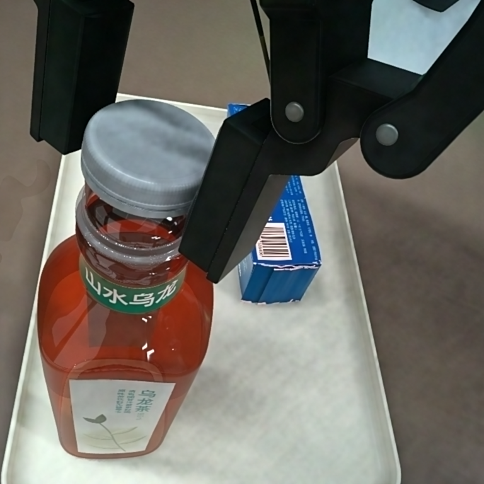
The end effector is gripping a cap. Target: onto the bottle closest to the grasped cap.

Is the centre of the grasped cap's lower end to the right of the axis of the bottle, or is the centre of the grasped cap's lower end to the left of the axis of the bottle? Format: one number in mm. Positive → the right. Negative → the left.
+1.3
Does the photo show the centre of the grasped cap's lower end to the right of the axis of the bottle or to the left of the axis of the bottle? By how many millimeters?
right, 1.3 mm
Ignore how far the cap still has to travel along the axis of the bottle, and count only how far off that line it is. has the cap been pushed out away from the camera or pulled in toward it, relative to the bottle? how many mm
pushed out away from the camera, 1.7 mm
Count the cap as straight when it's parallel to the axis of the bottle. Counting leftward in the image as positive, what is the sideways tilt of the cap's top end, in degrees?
-3°
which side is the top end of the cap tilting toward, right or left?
right
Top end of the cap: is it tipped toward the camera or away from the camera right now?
away
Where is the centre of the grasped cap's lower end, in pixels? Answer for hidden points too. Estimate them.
(149, 168)
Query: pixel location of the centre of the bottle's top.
(143, 182)
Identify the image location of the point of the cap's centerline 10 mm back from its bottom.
(154, 143)
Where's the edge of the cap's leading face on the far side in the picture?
(154, 126)
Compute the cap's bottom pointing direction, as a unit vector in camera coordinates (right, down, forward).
[-0.28, 0.61, 0.74]
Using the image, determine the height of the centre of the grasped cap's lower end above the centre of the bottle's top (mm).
5.0 mm
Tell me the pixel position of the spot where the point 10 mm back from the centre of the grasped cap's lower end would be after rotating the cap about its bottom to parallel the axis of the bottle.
(152, 145)
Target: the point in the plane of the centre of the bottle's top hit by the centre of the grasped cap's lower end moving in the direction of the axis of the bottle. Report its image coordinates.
(148, 179)
